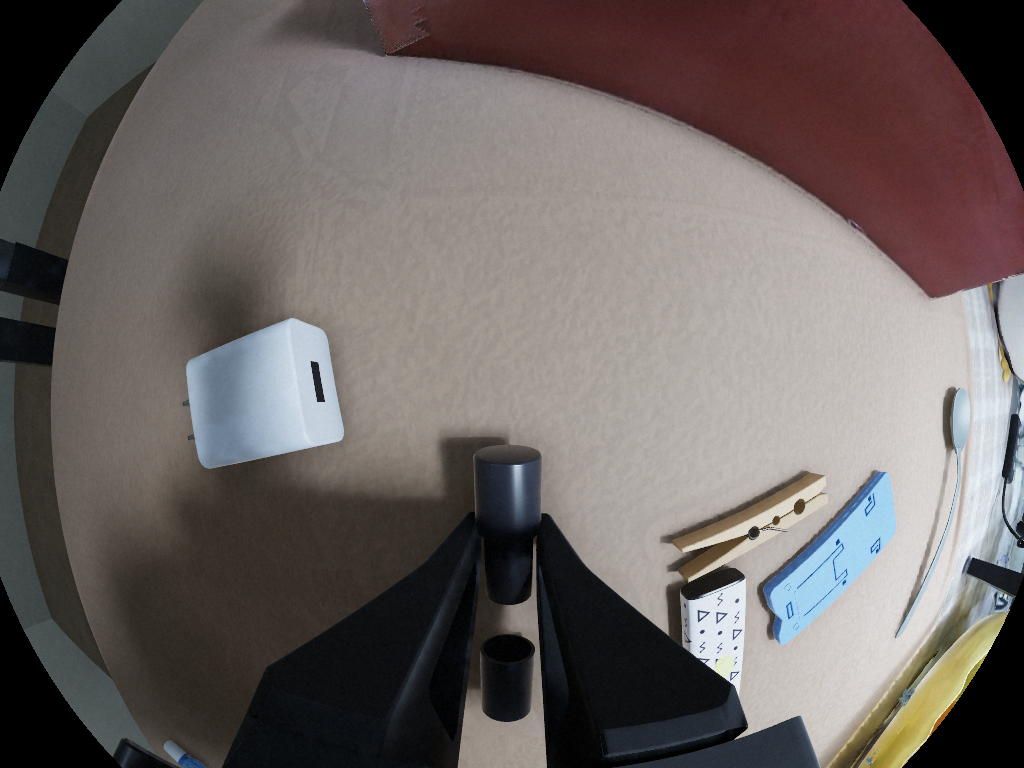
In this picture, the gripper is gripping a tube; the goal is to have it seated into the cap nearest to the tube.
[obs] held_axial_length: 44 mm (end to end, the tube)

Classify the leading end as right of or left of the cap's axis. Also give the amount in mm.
0.0 mm
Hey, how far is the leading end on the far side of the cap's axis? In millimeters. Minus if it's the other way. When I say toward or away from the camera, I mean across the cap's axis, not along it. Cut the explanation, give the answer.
-1.9
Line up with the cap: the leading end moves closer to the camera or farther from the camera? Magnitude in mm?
1.9 mm farther
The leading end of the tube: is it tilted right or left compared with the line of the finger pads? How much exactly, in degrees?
1° right
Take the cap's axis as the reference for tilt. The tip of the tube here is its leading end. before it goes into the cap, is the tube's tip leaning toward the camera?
no
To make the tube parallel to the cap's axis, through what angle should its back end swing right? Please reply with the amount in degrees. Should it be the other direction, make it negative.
1
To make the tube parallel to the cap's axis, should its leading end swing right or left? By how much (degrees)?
1° left
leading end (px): (508, 591)
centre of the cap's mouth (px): (507, 648)
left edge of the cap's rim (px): (483, 647)
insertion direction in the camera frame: [-0.02, 1.00, -0.05]
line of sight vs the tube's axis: 53°
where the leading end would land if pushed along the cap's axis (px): (507, 651)
